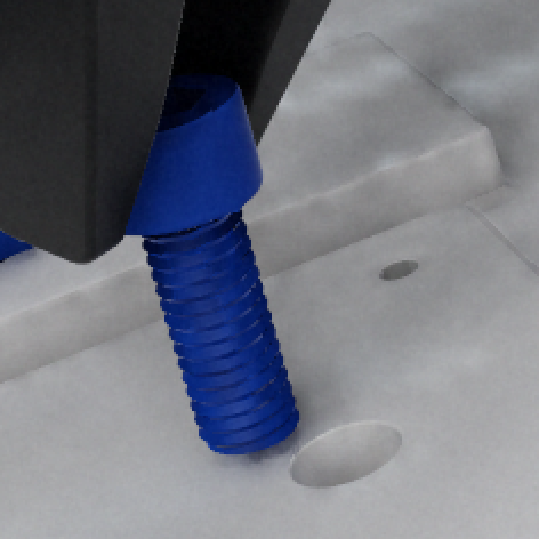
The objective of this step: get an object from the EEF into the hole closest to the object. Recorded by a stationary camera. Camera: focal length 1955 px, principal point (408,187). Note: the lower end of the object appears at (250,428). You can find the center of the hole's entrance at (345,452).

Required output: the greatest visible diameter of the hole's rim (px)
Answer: 115

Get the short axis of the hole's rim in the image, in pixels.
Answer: 54

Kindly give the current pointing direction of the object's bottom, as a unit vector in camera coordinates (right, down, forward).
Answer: [0.22, 0.90, 0.37]

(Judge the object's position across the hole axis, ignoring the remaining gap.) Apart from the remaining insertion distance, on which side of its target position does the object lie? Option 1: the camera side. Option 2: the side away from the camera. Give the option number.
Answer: 2

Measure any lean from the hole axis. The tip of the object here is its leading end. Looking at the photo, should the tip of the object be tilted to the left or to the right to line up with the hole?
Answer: To the right.

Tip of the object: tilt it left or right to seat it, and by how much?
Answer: Right by 4°

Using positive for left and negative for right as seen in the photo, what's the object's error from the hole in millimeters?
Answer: +6.3 mm

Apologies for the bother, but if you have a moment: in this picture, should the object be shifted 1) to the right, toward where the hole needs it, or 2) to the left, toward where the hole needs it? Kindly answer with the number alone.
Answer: 1

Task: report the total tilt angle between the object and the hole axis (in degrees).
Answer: 4
